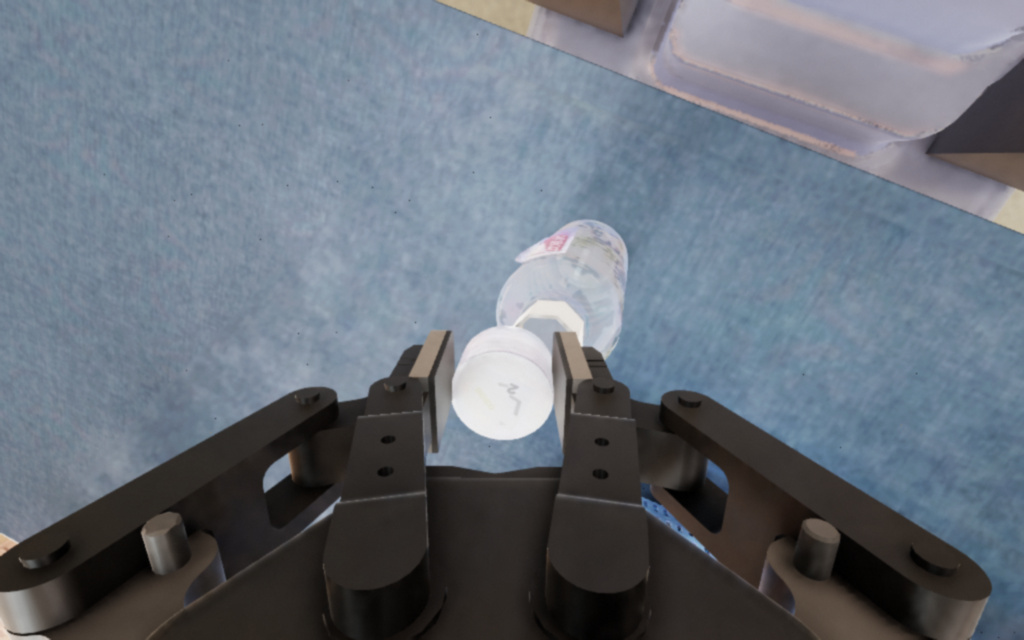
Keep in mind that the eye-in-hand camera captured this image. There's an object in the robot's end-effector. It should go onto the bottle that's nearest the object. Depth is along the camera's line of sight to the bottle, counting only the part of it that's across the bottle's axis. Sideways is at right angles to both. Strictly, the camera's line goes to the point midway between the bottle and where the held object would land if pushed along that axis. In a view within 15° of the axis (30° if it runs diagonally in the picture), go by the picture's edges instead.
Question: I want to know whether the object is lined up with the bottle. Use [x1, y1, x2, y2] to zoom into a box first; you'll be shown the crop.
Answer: [410, 280, 630, 500]
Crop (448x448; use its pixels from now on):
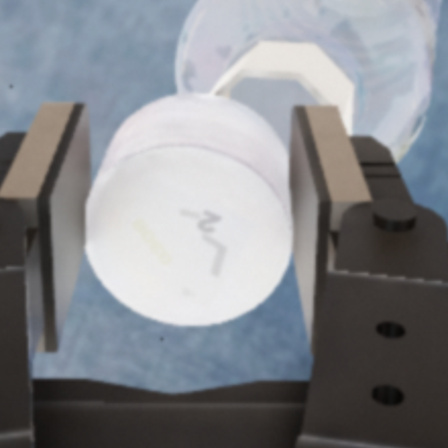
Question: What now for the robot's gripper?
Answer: Swing the object's tail end 10° left, pivoting on its leading end. Shift the object 7.6 mm right and 9.1 mm toward the camera. Then slide it straight on.
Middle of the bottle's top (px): (269, 138)
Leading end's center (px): (198, 177)
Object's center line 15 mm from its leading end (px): (189, 220)
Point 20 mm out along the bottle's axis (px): (246, 183)
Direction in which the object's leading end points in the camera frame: [0.08, -0.37, 0.92]
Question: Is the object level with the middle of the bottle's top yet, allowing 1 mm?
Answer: No
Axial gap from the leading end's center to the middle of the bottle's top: 8.9 mm
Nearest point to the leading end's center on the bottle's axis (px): (259, 157)
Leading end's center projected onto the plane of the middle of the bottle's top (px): (210, 158)
